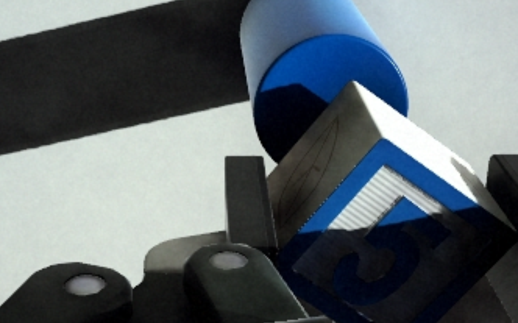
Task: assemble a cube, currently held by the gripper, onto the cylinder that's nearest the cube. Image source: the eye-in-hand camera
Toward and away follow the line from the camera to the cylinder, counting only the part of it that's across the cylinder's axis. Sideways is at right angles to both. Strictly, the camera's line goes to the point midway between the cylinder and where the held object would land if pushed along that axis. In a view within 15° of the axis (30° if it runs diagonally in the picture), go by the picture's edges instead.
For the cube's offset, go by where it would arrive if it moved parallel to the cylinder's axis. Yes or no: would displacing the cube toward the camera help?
Yes
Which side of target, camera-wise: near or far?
Far.
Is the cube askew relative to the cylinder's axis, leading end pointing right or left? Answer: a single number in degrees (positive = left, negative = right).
+1
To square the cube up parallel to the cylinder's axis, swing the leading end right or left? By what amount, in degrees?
Right, 1°
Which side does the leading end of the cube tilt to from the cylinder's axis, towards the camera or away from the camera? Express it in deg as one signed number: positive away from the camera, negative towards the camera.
-1
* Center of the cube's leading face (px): (359, 181)
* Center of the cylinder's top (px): (330, 111)
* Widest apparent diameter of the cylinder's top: 158 px
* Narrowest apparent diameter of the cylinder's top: 145 px
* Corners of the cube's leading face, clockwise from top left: (352, 76), (470, 165), (365, 277), (249, 197)
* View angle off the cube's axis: 26°
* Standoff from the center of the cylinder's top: 5.3 mm
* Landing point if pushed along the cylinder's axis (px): (355, 170)
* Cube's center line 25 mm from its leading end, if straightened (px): (381, 241)
